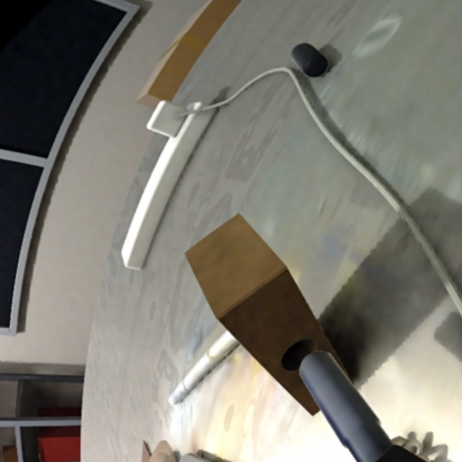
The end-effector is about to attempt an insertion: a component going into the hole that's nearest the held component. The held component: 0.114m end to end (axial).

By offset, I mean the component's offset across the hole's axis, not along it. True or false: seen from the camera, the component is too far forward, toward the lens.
True

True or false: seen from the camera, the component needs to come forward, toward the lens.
False

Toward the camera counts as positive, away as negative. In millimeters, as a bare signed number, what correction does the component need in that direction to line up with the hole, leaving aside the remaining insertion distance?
-3.4

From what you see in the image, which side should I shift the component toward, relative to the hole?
The left

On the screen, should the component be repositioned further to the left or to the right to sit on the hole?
It should be repositioned further to the left.

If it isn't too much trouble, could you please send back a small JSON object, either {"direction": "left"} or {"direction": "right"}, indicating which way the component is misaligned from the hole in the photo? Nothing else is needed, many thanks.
{"direction": "right"}

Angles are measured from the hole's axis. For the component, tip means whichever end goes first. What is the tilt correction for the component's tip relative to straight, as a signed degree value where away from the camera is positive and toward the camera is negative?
-6°

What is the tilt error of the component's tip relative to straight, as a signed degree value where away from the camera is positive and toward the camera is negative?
+6°

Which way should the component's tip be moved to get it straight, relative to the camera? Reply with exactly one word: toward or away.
toward

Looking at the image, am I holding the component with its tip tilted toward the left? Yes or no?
No

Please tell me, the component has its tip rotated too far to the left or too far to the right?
Too far to the right.

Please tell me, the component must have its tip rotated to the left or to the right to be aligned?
To the left.
